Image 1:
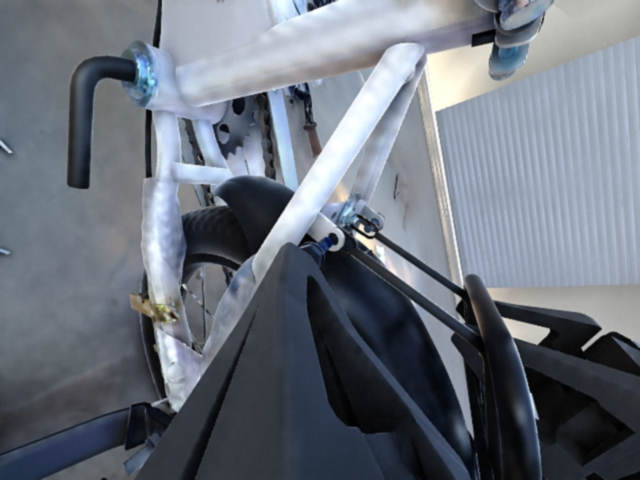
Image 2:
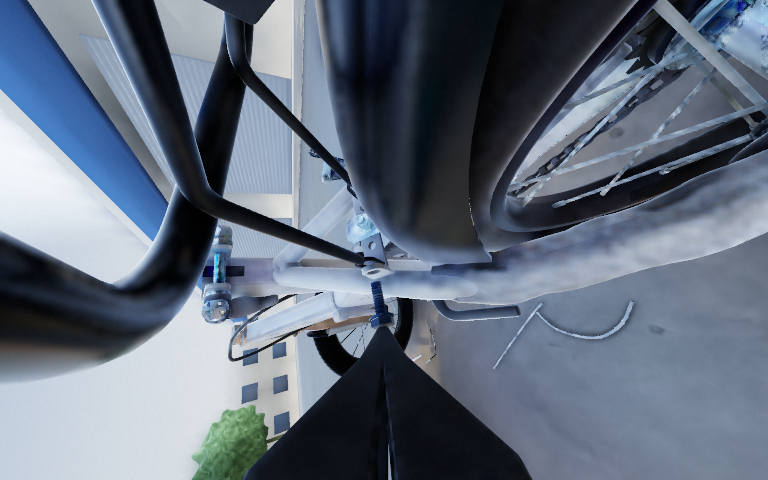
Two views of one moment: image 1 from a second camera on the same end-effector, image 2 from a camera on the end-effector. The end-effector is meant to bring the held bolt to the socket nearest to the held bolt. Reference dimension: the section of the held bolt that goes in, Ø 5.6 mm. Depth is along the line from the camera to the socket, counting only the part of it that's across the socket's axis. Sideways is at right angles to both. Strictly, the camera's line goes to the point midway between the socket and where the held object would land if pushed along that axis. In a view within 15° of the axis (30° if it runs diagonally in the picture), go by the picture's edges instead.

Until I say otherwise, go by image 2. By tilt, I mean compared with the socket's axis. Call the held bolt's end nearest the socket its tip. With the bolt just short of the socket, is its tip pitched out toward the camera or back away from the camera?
Back away from the camera
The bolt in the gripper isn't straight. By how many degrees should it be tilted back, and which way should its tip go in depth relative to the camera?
8°, tip toward the camera
